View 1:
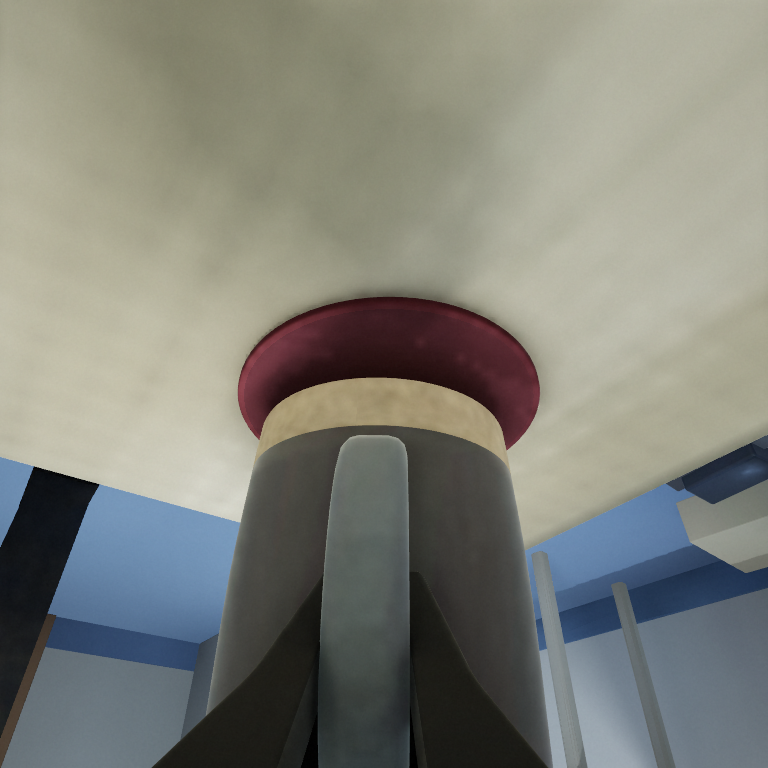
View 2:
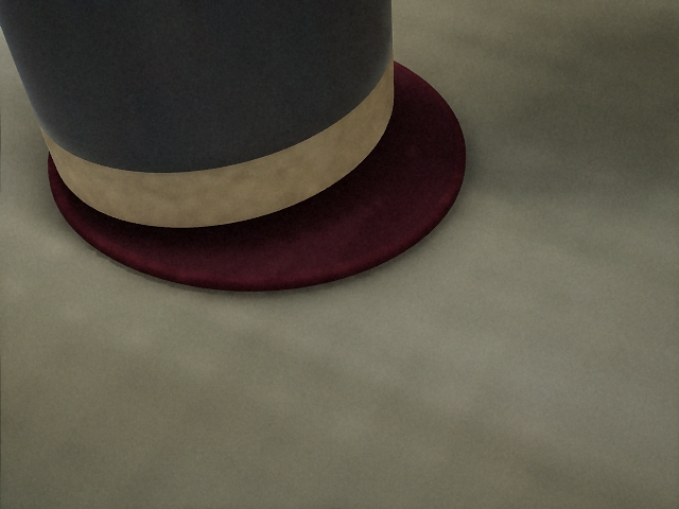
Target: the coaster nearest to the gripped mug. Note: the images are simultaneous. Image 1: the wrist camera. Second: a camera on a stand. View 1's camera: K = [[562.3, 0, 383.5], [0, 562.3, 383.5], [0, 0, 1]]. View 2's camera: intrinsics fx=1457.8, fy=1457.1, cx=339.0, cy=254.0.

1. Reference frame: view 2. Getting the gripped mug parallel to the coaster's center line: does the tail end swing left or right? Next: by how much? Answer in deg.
right, 7.5°
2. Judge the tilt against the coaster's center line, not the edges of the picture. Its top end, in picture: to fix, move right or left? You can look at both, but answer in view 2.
right
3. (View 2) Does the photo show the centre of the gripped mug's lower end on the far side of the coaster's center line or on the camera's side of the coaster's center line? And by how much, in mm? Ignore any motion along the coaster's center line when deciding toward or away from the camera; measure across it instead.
far side, 1.6 mm
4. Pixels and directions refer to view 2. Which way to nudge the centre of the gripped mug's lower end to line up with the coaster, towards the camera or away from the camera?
towards
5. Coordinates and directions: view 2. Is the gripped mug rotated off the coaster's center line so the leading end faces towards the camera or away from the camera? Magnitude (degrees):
towards, 0.7°
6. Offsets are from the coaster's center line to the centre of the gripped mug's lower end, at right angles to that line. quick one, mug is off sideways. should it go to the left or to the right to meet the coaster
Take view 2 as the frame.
to the right
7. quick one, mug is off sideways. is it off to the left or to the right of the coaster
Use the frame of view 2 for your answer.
to the left
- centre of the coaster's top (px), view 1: [388, 412]
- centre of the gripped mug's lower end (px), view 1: [383, 440]
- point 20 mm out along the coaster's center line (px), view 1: [388, 468]
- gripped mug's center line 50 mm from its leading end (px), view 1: [379, 610]
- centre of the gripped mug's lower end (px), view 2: [224, 120]
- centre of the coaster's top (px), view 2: [259, 143]
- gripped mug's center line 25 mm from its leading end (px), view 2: [202, 21]
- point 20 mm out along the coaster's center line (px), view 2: [255, 66]
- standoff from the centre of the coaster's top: 5.4 mm
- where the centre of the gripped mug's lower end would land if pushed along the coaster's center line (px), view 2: [225, 140]
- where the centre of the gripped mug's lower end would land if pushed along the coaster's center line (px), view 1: [383, 426]
